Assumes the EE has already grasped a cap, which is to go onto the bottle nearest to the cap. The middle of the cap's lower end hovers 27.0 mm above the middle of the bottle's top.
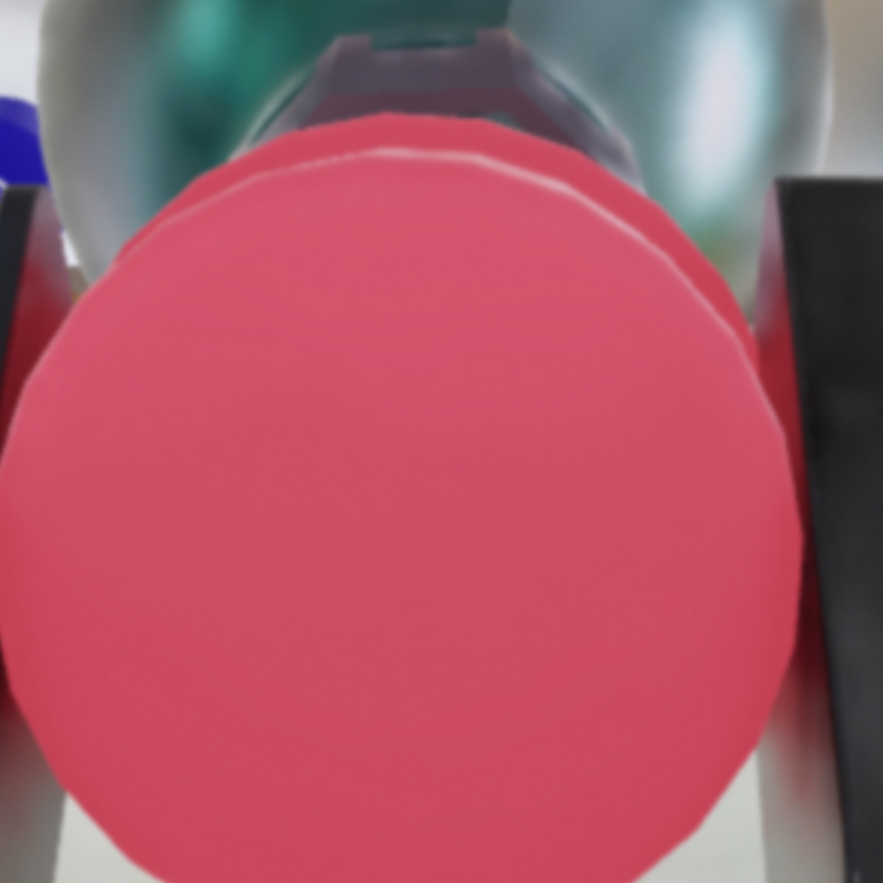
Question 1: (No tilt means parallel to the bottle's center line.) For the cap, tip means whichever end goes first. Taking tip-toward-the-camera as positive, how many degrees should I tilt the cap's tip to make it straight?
13 degrees
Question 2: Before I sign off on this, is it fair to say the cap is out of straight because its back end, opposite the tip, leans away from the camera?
No
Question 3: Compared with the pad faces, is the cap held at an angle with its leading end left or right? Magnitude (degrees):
0 degrees
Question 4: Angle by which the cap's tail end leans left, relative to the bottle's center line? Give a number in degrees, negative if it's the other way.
1
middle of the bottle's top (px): (433, 309)
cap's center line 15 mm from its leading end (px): (396, 543)
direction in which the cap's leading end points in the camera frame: [0.05, -0.12, 0.99]
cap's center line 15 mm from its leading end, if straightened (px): (403, 626)
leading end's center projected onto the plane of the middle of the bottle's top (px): (420, 308)
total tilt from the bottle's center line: 13 degrees
